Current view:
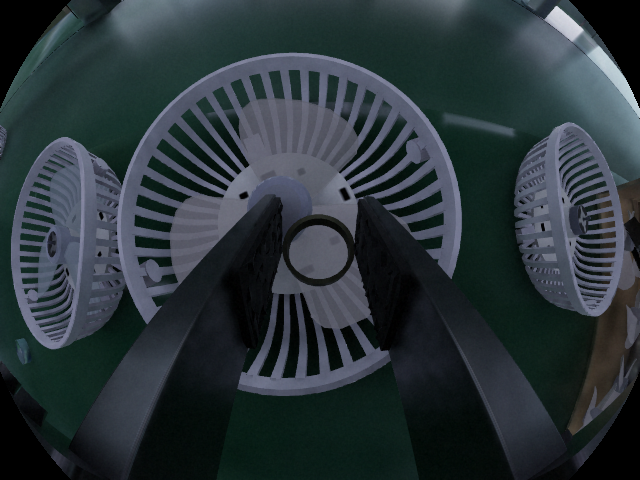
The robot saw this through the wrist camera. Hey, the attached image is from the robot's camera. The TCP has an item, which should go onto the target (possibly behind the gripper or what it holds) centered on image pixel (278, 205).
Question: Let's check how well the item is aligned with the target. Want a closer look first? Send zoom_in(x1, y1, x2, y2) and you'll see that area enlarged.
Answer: zoom_in(180, 120, 460, 400)
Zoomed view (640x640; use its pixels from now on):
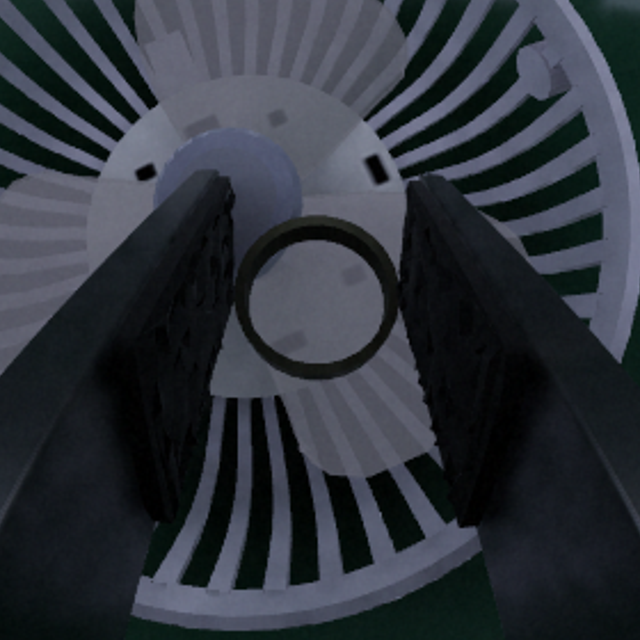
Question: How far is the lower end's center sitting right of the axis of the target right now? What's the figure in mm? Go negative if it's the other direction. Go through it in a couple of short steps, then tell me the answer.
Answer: Lower end at (316,303), target at (224,196)
Gap along the axis ≈ 3.9 mm
Pushed straight on, it lands at (316,303)
Its miss has a component of 93.2 px right
Scale that way ≈ 5.18 px/mm
Offset = 93.2 / 5.18 = 18.0 mm
Final answer: +18.0
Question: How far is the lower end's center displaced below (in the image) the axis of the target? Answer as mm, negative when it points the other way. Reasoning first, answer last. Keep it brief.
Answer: Lower end at (316,303), target at (224,196)
Gap along the axis ≈ 3.9 mm
Pushed straight on, it lands at (316,303)
Its miss has a component of 108.1 px down in the image
Scale that way ≈ 5.16 px/mm
Offset = 108.1 / 5.16 = 20.9 mm
Final answer: +20.9
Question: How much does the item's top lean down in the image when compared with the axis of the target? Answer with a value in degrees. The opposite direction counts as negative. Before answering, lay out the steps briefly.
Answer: Lower end at (316,303)
10 mm back along its center line: (317,287)
If it were straight, that would be at (317,301)
The difference has a component of 13.9 px up in the image
At about 6.04 px/mm, that's 13.9 / 6.04 = 2.3 mm
Its top leans asin(2.3 / 10) = 13° that way, so its lower end points down in the image
Final answer: -13
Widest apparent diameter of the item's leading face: 155 px
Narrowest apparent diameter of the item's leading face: 148 px
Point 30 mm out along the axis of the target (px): (193,149)
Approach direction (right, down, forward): [-0.02, 0.09, 1.00]
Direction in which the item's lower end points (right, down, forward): [-0.02, 0.31, 0.95]
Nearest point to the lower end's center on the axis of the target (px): (221,191)
